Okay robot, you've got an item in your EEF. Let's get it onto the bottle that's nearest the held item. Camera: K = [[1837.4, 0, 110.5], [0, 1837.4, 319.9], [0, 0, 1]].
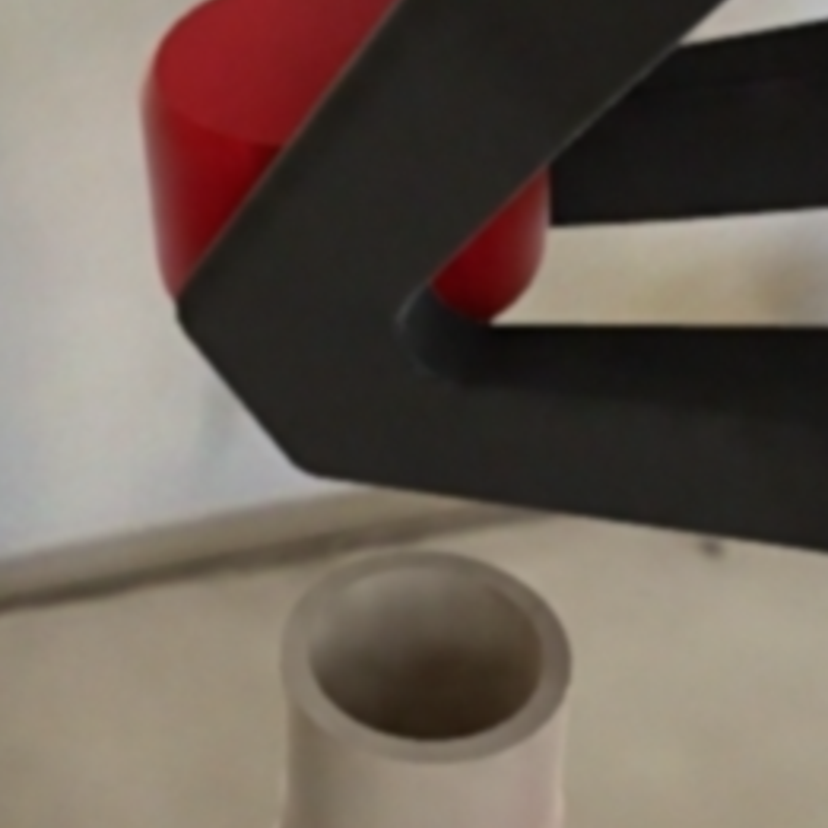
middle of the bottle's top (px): (424, 650)
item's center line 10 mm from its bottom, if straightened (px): (348, 107)
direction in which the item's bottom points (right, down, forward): [0.13, 0.79, 0.60]
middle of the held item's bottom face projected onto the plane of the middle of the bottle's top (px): (350, 608)
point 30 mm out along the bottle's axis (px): (434, 324)
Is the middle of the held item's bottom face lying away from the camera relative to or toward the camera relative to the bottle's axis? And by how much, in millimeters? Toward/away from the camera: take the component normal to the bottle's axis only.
away, 4.0 mm
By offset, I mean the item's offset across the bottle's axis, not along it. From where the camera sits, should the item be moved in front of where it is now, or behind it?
in front
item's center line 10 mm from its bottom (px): (340, 109)
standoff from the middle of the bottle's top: 33.6 mm
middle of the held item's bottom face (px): (348, 241)
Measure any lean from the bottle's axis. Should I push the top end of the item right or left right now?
Right
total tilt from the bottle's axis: 3°
